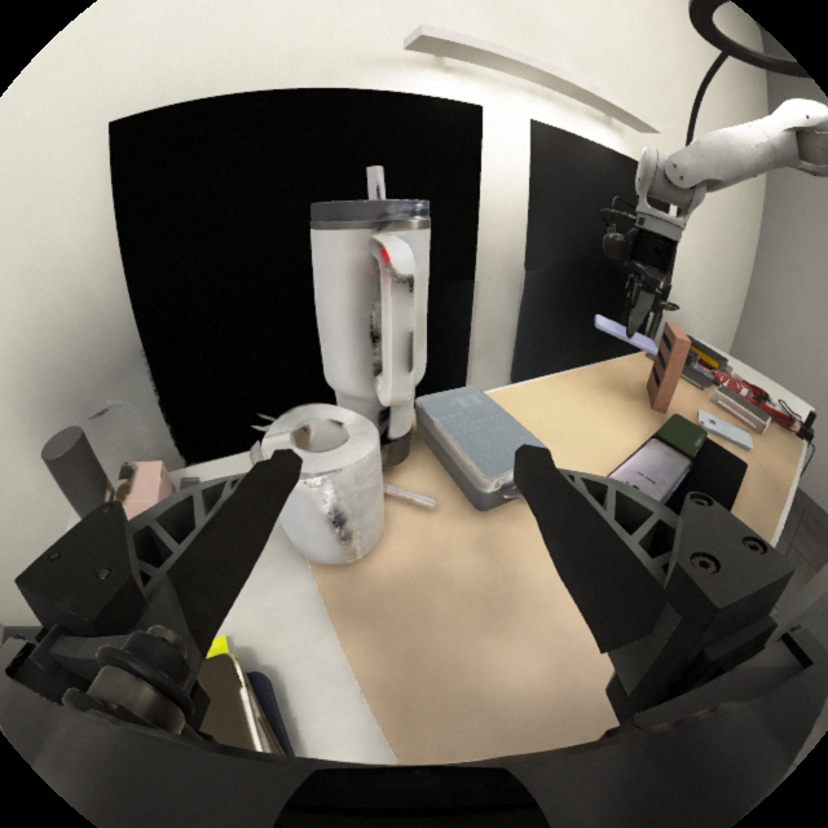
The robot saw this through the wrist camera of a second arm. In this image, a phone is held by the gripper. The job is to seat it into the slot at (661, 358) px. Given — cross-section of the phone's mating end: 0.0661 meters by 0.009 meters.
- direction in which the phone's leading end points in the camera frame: [0.88, 0.40, -0.27]
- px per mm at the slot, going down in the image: 0.6
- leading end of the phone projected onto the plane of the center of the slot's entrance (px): (663, 350)
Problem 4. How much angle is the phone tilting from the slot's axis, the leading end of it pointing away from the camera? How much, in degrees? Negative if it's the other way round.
3
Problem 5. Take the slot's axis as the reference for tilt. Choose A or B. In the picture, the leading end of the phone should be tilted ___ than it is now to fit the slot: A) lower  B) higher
B
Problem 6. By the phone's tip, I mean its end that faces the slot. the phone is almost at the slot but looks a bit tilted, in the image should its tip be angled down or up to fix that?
its tip should be angled up.
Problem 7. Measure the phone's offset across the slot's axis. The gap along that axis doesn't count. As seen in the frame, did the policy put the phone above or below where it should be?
Above
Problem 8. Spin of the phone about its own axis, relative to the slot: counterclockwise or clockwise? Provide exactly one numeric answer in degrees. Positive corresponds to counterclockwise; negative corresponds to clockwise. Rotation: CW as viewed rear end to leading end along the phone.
1
